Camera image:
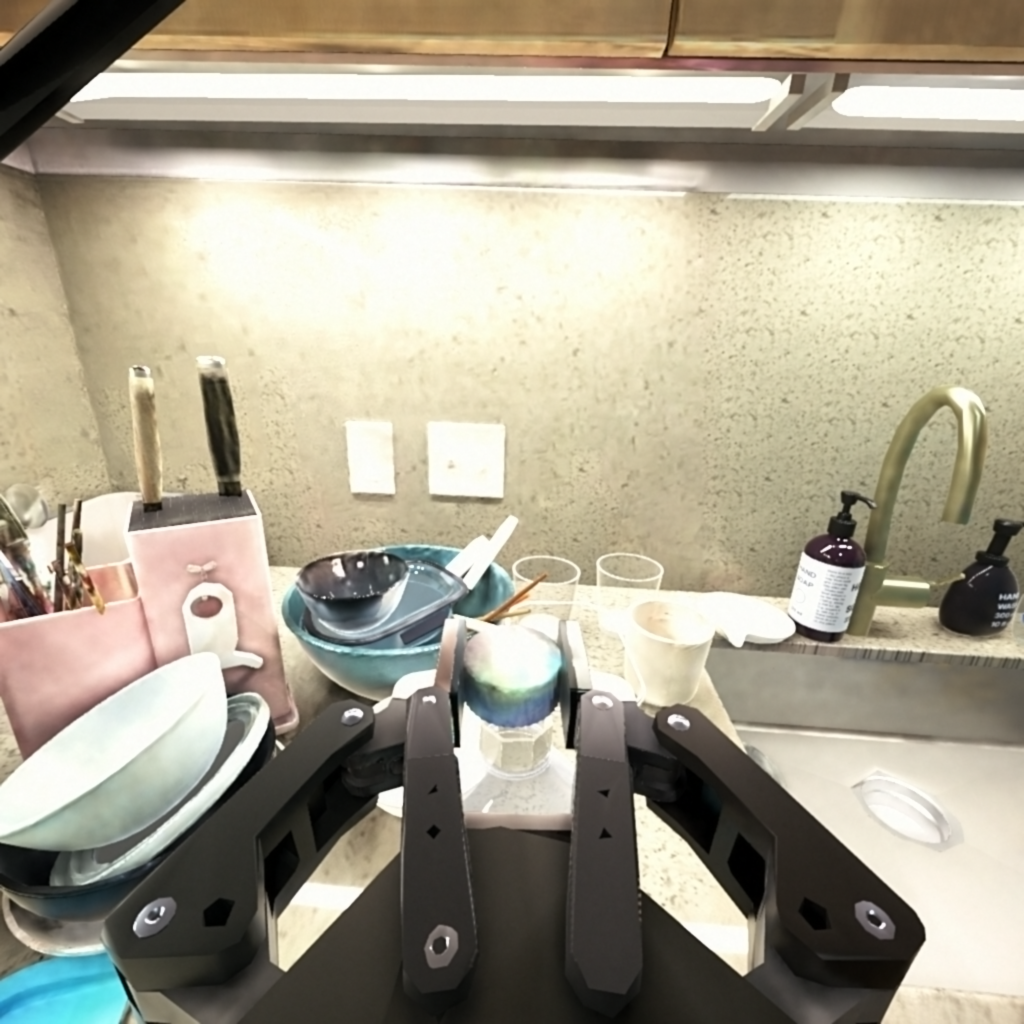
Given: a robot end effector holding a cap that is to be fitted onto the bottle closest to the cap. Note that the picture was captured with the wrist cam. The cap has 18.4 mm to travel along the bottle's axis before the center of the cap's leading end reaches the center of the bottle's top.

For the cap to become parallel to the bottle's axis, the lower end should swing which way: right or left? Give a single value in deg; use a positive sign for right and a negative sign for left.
+0.2
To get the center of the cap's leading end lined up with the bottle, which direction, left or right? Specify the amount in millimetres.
right, 2 mm
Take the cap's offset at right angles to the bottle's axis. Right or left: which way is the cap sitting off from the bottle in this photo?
left
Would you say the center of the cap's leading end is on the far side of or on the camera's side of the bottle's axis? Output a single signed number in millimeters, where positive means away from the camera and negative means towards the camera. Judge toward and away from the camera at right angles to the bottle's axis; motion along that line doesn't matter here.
-9
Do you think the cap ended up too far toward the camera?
Yes
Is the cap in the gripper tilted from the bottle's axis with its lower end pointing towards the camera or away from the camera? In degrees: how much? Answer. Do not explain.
away, 4.2 degrees
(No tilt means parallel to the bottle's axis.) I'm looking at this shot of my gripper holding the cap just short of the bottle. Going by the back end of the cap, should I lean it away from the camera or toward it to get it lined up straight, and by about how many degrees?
Away from the camera, 4.2°
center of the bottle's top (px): [515, 713]
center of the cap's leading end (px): [511, 689]
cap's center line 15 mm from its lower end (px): [513, 654]
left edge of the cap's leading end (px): [462, 686]
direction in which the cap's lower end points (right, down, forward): [-0.04, 0.92, 0.39]
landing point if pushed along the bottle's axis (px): [509, 732]
